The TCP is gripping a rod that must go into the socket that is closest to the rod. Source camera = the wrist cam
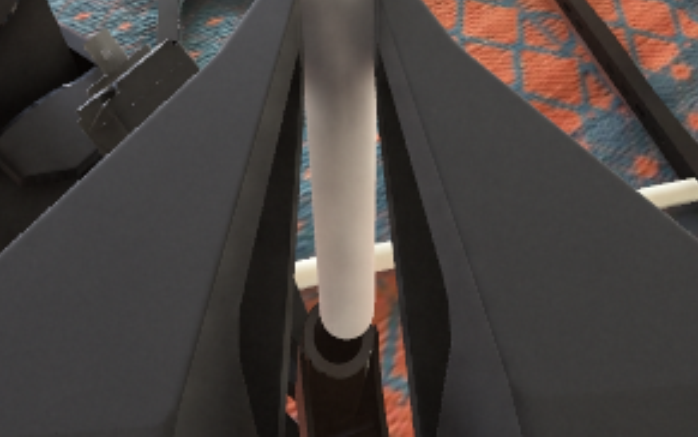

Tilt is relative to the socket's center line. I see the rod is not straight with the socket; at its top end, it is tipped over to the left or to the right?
It is tipped to the left.

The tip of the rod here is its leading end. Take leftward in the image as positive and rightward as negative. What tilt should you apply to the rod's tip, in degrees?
6°

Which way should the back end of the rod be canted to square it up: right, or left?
It should be canted right.

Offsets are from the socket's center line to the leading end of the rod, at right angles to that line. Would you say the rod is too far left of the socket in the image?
No

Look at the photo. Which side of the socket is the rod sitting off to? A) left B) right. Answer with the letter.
B

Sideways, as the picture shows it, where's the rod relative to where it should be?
Too far right

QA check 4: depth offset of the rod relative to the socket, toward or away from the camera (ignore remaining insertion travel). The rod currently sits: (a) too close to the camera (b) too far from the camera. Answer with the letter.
a
